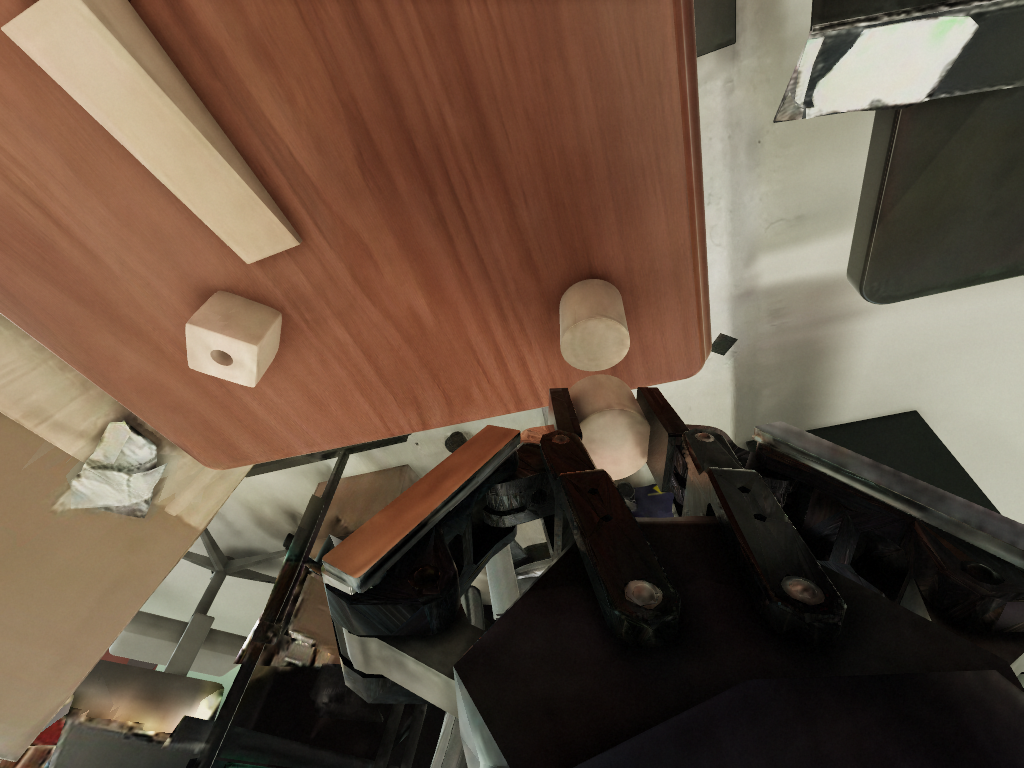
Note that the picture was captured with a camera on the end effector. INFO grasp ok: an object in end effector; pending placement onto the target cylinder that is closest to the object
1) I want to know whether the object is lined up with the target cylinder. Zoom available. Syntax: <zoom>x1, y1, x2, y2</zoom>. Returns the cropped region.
<zoom>500, 270, 750, 520</zoom>
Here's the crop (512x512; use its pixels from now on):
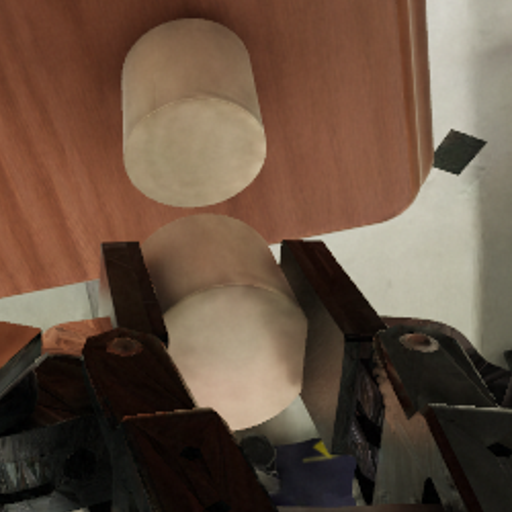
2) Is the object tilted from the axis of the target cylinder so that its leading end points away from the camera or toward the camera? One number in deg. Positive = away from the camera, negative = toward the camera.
19
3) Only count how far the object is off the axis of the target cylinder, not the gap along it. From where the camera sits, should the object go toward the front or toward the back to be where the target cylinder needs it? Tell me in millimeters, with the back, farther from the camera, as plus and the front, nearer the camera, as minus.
-12 mm
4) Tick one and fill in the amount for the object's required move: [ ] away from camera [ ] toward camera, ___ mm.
Toward camera, 12 mm
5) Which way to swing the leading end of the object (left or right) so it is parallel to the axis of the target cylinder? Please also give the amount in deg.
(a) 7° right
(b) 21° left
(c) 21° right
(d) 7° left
a
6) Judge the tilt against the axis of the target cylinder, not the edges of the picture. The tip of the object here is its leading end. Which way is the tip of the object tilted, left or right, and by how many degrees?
Left, 7 degrees
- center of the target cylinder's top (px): (194, 156)
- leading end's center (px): (200, 280)
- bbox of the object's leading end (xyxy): [126, 212, 275, 344]
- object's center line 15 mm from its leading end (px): (215, 318)
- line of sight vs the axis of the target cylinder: 39°
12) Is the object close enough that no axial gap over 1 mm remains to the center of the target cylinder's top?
no
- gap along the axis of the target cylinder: 23 mm
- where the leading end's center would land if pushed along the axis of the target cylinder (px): (191, 201)
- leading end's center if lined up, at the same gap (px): (204, 235)
